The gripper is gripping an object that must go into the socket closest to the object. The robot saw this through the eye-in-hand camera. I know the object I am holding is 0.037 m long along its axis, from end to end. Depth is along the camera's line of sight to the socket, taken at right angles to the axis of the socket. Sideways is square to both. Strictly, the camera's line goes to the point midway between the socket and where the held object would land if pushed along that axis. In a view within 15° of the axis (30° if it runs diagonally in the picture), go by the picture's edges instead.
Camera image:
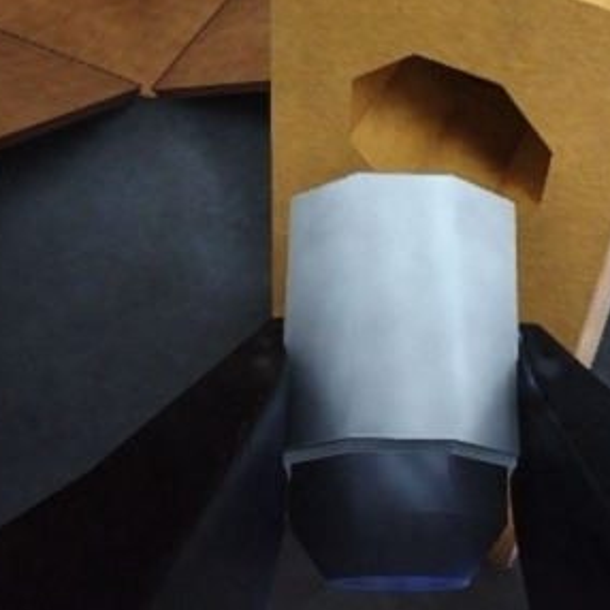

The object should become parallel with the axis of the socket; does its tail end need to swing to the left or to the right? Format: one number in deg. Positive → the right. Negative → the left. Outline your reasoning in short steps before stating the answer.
Leading end at [402, 213]
30 mm back along its center line: [398, 508]
If it were straight, that would be at [265, 444]
The difference has a component of 150.8 px to the right
At about 10.91 px/mm, that's 150.8 / 10.91 = 13.8 mm
Its tail end leans asin(13.8 / 30) = 27° that way, so its leading end points to the left
So: -27

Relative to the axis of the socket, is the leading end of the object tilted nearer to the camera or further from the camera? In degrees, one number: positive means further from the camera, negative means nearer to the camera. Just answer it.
-13
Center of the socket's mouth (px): [446, 145]
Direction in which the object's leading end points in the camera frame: [0.01, -0.92, 0.38]
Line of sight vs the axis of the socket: 49°
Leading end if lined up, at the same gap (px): [405, 215]
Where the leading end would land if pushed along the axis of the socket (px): [443, 143]
